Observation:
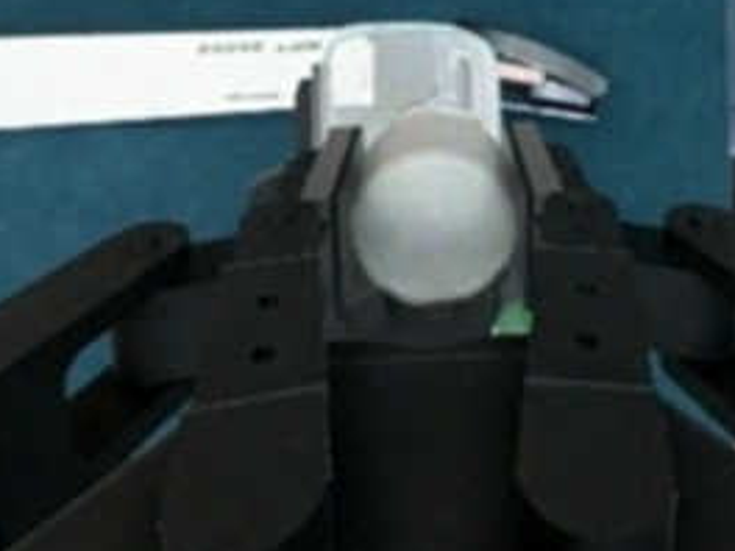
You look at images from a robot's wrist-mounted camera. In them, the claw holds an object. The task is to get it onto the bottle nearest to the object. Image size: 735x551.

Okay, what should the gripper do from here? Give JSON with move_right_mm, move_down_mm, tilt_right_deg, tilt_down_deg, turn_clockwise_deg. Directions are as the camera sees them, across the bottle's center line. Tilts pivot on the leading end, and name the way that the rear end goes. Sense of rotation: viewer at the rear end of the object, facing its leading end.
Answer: {"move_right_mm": 4.7, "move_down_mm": 0.1, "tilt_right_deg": 8, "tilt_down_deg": -11, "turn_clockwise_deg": 0}
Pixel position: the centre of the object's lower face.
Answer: [434, 183]
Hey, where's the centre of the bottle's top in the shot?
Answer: [443, 163]
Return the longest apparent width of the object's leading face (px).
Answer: 152
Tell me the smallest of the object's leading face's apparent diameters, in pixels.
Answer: 141
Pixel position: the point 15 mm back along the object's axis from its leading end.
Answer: [434, 217]
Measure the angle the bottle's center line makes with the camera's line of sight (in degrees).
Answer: 15
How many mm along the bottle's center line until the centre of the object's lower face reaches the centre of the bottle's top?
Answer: Can't tell exactly from this far: roughly 4 to 22 mm. A closer look would settle it.
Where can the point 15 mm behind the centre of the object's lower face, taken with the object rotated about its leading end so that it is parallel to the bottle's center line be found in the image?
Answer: [444, 202]
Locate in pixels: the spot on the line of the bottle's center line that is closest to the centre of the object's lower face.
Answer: [456, 182]
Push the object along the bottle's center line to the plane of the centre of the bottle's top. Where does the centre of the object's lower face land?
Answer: [424, 163]
